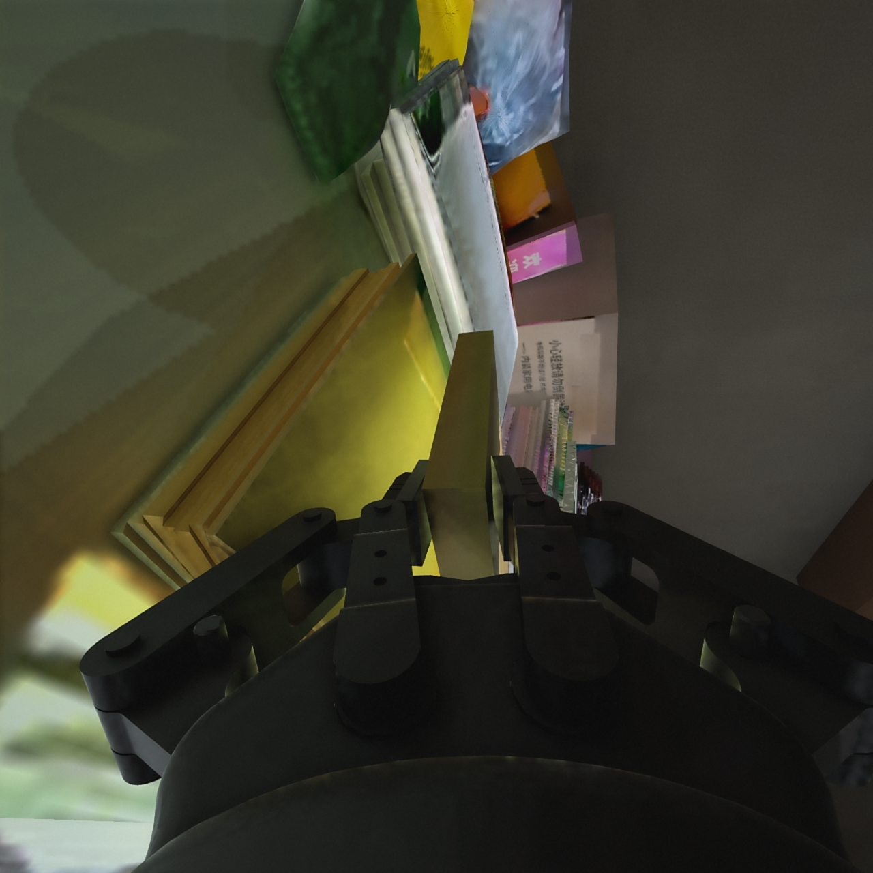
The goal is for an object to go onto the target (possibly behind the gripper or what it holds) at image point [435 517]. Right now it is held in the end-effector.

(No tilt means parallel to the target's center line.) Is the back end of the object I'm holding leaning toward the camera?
No.
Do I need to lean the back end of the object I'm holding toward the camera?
Yes.
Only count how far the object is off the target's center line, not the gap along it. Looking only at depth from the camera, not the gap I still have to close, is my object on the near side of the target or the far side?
It's on the near side.
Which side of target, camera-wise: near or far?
Near.
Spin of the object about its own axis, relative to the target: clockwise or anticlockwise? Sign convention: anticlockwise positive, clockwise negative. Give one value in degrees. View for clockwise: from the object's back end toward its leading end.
-11
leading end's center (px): [465, 522]
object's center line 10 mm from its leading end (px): [484, 522]
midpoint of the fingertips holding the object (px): [463, 488]
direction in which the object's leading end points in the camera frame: [-0.98, 0.05, 0.19]
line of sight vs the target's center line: 70°
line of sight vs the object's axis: 83°
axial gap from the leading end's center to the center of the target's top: 21.6 mm
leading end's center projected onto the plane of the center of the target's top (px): [427, 519]
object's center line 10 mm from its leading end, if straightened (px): [484, 523]
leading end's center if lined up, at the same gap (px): [471, 520]
